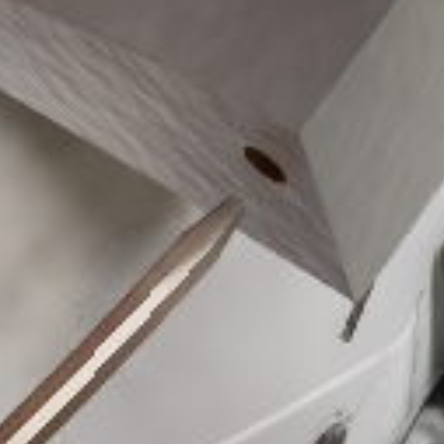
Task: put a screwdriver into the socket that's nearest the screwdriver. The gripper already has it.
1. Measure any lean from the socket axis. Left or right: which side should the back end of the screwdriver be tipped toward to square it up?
Right
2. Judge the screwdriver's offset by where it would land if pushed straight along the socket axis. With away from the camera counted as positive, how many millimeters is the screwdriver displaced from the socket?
8.1 mm
